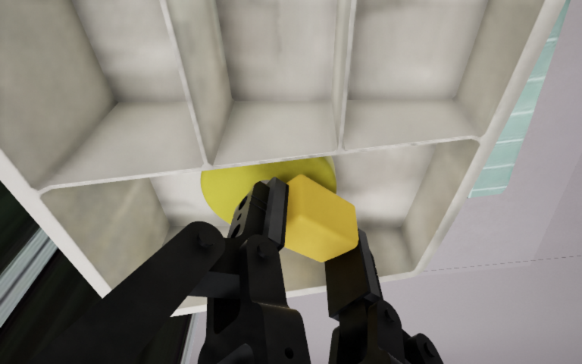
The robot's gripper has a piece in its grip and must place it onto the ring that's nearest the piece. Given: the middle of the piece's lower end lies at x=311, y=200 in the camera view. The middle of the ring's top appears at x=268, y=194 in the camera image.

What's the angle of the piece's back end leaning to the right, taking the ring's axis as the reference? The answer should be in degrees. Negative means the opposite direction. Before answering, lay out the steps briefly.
Leading end at x=311, y=200
20 mm back along its center line: x=312, y=238
If it were straight, that would be at x=312, y=234
The difference has a component of 0.4 px to the right
At about 2.36 px/mm, that's 0.4 / 2.36 = 0.2 mm
Its back end leans asin(0.2 / 20) = 1° that way, so its leading end points to the left
Answer: 1

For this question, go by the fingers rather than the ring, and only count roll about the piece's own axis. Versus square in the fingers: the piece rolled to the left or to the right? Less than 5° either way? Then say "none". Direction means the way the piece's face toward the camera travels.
right

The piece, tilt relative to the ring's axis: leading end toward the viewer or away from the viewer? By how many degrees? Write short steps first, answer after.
Leading end at x=311, y=200
20 mm back along its center line: x=312, y=238
If it were straight, that would be at x=312, y=234
The difference has a component of 5.2 px away from the viewer
At about 1.49 px/mm, that's 5.2 / 1.49 = 3.5 mm
Its back end leans asin(3.5 / 20) = 10° that way, so its leading end points toward the viewer
Answer: toward, 10°

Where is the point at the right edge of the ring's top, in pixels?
x=335, y=198

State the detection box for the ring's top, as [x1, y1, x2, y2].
[200, 138, 335, 236]

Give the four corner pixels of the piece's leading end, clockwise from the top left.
x=265, y=195, x=300, y=171, x=356, y=204, x=320, y=223

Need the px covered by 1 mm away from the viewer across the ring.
1.5

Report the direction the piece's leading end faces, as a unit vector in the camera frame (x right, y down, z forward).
[0.03, -0.79, 0.62]

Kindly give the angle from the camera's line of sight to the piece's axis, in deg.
55°

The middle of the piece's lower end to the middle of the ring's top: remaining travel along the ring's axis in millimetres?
3.8 mm

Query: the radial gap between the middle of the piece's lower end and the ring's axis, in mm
20.6 mm
